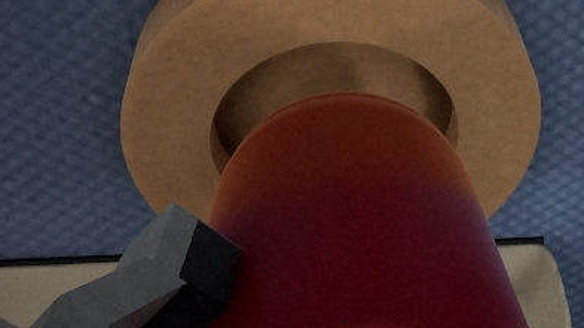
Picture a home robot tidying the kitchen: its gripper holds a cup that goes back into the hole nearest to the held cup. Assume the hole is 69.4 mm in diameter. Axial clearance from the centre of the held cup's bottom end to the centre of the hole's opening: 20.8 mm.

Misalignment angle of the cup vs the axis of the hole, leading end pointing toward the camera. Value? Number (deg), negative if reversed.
-15
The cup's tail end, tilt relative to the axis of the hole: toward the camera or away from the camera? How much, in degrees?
15 deg toward
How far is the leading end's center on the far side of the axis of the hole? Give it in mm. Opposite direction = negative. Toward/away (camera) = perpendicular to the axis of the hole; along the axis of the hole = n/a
-0.1
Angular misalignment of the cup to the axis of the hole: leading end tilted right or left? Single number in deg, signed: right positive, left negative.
0
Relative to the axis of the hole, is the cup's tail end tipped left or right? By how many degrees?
0 deg
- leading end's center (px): (344,195)
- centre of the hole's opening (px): (336,142)
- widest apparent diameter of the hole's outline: 248 px
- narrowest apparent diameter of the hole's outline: 185 px
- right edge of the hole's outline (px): (458,133)
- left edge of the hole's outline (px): (211,152)
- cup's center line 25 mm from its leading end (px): (347,250)
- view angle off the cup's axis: 31 deg
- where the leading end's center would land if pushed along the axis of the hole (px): (340,142)
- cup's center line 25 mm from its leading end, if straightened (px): (349,271)
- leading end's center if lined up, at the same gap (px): (339,196)
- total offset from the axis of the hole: 1.1 mm
